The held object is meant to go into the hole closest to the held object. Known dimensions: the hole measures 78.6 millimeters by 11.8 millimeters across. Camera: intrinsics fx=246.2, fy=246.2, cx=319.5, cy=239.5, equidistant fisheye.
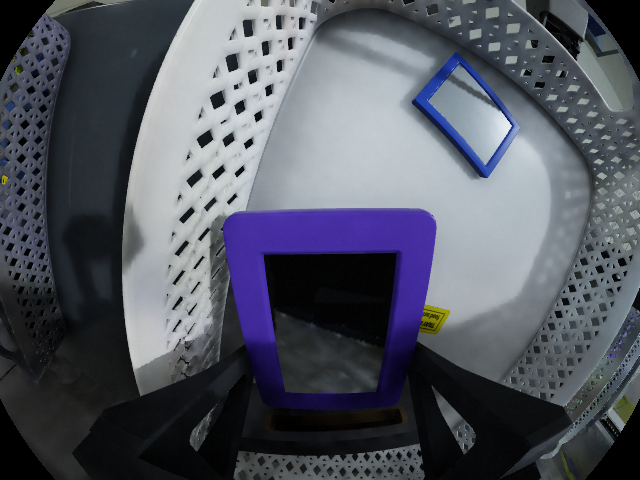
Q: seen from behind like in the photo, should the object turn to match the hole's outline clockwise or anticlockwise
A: anticlockwise
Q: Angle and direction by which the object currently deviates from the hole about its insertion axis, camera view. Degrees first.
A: 2.3° clockwise
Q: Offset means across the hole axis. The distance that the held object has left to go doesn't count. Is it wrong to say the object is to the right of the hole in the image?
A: Yes
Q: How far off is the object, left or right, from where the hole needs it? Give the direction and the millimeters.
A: 3 mm left
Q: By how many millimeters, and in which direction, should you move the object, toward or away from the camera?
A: 2 mm toward the camera
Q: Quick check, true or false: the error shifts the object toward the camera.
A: False
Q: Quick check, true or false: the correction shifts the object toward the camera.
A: True
